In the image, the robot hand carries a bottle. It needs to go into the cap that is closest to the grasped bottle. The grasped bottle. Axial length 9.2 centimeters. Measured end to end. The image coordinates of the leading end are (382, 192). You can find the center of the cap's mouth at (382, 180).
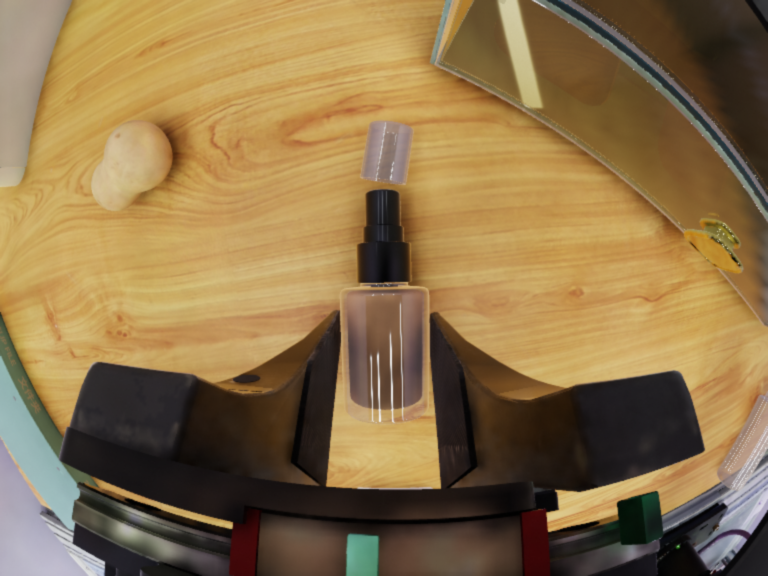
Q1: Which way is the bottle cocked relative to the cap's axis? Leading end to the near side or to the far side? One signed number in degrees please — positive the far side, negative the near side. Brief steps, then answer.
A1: If it were straight, the bottle would be seen about 88° from end-on
It's seen about 76° from end-on
Its tail end leans 88 - 76 = 12° to the near side, so its leading end points to the far side
Answer: 12
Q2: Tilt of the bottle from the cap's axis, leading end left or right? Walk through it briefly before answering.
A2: Leading end at (382, 192)
50 mm back along its center line: (384, 312)
If it were straight, that would be at (365, 306)
The difference has a component of 19.1 px right
At about 2.33 px/mm, that's 19.1 / 2.33 = 8.2 mm
Its tail end leans asin(8.2 / 50) = 9° that way, so its leading end points left
Answer: Left
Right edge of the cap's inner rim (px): (404, 184)
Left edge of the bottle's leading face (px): (364, 193)
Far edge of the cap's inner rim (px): (382, 182)
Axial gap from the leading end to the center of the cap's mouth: 5.1 mm
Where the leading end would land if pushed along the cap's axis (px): (384, 181)
